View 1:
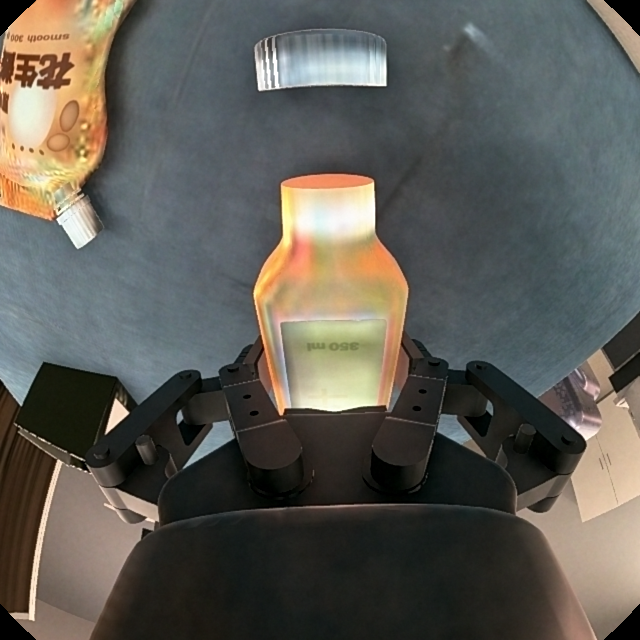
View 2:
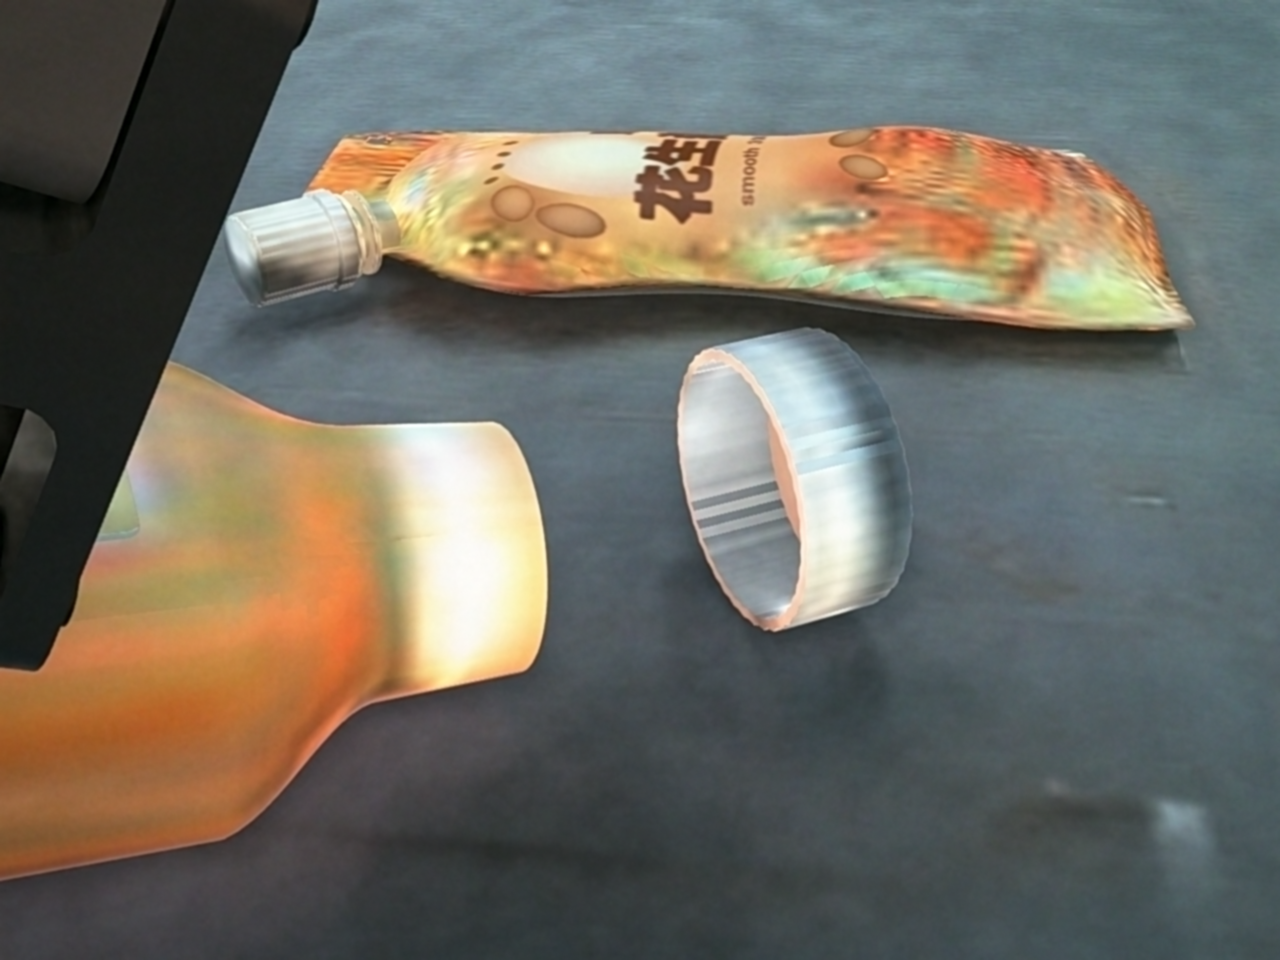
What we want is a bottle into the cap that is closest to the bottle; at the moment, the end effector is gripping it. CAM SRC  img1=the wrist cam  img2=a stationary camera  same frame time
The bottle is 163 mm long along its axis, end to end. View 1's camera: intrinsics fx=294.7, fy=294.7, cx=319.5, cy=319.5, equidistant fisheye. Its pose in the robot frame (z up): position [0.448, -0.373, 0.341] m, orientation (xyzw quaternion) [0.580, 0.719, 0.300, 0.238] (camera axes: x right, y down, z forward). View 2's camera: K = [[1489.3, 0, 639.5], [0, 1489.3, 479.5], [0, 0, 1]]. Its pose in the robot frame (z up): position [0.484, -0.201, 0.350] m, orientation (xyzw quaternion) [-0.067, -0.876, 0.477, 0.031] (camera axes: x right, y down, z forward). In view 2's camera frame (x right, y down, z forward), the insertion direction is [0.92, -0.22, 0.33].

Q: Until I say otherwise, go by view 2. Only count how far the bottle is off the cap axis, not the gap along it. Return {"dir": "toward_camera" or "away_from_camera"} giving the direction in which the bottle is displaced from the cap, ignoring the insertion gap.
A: {"dir": "toward_camera"}

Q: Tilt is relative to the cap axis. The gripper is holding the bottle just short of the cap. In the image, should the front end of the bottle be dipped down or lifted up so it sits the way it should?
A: up

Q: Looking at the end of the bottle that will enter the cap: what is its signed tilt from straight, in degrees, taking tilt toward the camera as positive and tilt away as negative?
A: -5°

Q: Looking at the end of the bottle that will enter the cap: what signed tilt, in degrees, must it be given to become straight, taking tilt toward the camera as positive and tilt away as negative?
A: 5°
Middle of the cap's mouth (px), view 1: [322, 85]
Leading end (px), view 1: [327, 180]
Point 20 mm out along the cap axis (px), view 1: [324, 141]
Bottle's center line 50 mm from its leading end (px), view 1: [331, 297]
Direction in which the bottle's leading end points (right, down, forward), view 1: [-0.04, -0.81, -0.59]
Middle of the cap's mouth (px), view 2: [737, 490]
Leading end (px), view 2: [501, 547]
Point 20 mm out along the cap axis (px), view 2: [604, 523]
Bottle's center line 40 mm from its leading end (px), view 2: [187, 583]
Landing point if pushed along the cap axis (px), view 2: [738, 488]
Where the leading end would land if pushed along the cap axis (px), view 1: [323, 85]

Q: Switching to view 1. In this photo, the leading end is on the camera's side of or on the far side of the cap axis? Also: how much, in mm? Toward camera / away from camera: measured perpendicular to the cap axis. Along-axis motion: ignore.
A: Camera's side, 0.6 mm
